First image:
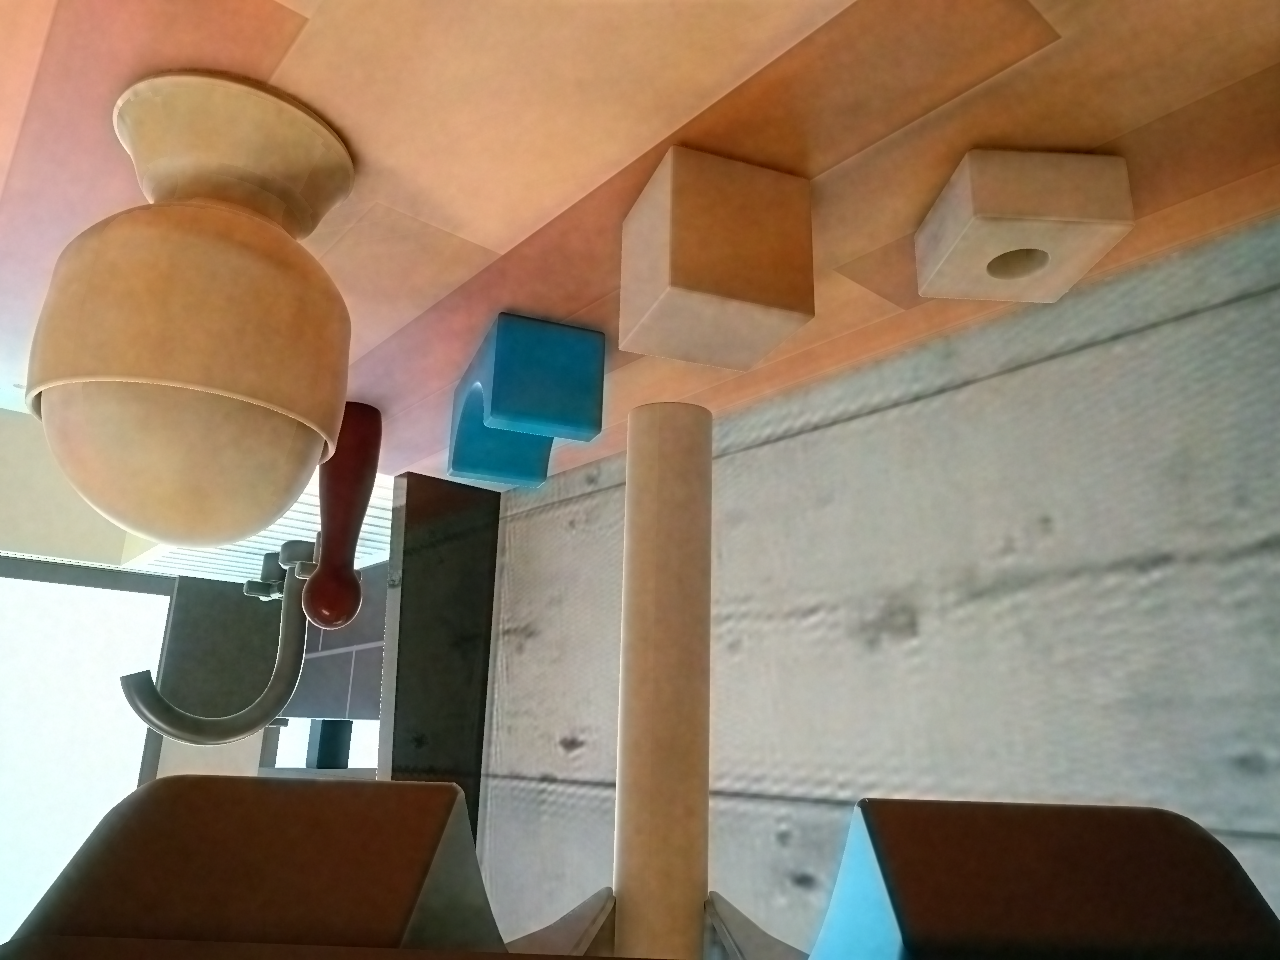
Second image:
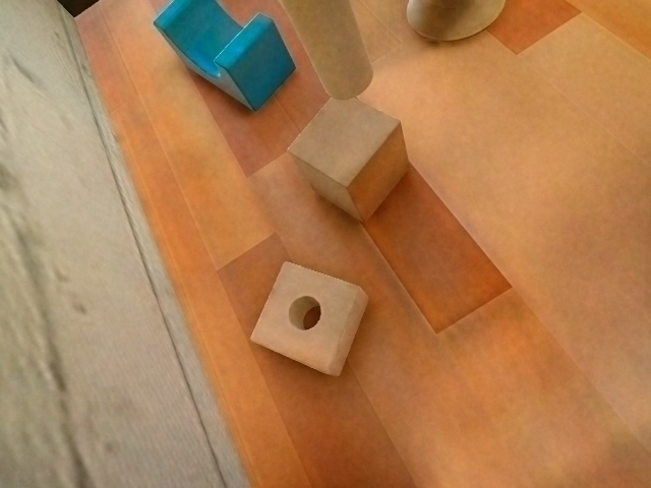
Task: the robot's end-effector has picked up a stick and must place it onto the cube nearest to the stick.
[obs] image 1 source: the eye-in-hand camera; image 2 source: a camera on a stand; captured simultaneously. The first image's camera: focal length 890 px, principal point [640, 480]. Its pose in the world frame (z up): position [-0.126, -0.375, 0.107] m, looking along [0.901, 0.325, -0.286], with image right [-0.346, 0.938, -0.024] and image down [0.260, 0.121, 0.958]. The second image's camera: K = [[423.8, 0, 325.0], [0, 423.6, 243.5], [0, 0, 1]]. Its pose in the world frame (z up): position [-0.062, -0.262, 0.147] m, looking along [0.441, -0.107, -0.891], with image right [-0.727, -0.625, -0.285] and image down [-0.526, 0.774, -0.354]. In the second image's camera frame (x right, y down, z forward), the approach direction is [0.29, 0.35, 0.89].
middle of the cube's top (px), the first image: [712, 334]
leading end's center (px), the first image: [670, 413]
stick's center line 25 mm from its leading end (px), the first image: [668, 549]
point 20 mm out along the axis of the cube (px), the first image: [712, 432]
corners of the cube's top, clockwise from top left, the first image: [669, 286], [817, 317], [747, 373], [616, 350]
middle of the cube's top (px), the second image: [341, 135]
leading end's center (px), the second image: [349, 79]
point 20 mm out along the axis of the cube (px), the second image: [324, 96]
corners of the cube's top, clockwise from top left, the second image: [337, 88], [401, 119], [346, 188], [285, 150]
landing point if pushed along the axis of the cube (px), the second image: [361, 117]
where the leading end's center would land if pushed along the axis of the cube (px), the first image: [671, 323]
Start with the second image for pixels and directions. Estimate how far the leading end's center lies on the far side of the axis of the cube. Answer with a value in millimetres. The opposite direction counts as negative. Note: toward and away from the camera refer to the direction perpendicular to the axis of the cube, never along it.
3.8
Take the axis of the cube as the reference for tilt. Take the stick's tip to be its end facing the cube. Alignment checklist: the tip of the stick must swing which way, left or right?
left
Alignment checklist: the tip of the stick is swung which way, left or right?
right
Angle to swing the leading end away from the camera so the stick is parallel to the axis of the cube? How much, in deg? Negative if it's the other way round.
2
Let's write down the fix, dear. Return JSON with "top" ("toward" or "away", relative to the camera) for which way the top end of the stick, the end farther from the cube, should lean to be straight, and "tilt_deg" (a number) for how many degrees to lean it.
{"top": "toward", "tilt_deg": 2}
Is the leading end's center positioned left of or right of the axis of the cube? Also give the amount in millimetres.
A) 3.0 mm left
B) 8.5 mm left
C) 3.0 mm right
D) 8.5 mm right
D
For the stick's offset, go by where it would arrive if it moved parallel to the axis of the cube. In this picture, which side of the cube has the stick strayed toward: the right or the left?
It has strayed toward the right.
